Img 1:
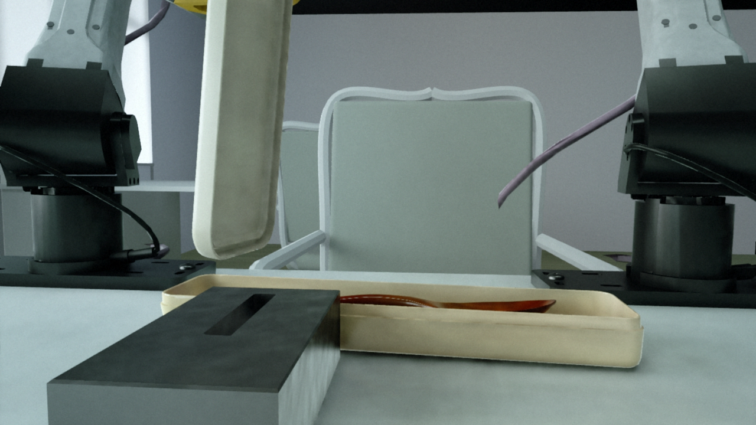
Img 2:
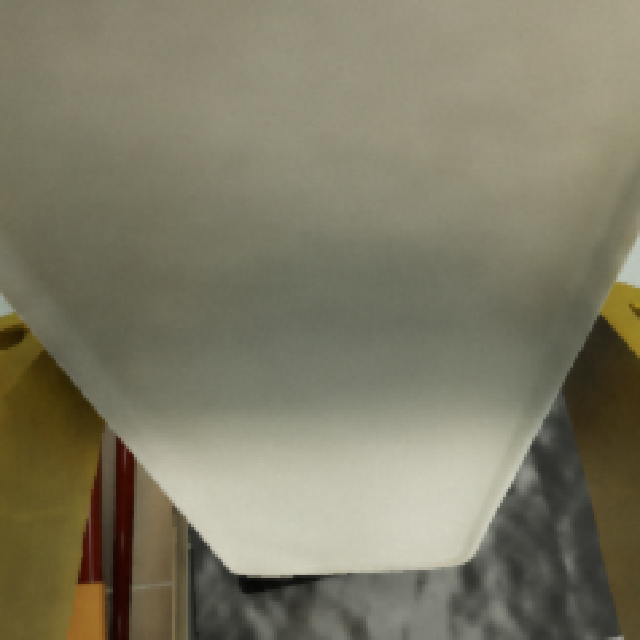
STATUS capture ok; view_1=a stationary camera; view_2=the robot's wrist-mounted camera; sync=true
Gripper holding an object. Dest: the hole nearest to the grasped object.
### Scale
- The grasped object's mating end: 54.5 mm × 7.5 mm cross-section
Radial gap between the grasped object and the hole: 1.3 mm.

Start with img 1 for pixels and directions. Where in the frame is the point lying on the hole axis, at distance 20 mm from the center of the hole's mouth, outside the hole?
(243, 261)
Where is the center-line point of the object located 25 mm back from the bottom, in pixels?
(241, 188)
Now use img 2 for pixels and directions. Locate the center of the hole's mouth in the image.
(347, 551)
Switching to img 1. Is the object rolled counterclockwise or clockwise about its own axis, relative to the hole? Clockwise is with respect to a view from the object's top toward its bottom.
Clockwise
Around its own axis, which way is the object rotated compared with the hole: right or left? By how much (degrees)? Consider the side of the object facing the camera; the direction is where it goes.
7° left
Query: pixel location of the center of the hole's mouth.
(244, 311)
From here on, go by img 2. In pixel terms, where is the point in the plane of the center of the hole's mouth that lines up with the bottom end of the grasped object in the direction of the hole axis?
(350, 564)
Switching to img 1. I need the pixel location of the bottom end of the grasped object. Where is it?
(236, 252)
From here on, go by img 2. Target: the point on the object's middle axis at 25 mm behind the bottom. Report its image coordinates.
(346, 532)
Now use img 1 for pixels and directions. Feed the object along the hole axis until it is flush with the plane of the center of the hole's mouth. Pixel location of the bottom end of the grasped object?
(237, 311)
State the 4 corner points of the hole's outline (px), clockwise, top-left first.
(201, 334), (254, 293), (276, 294), (230, 335)
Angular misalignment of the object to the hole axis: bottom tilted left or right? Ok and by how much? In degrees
5° left
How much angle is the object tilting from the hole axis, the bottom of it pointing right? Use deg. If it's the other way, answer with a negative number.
-5
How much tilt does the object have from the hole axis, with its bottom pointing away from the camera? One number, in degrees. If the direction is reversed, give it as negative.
1
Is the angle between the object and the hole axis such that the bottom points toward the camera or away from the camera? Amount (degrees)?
1° away
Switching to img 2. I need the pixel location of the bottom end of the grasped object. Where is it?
(349, 555)
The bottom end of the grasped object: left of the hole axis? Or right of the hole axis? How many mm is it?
1 mm right
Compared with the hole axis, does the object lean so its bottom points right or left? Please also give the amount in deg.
1° right
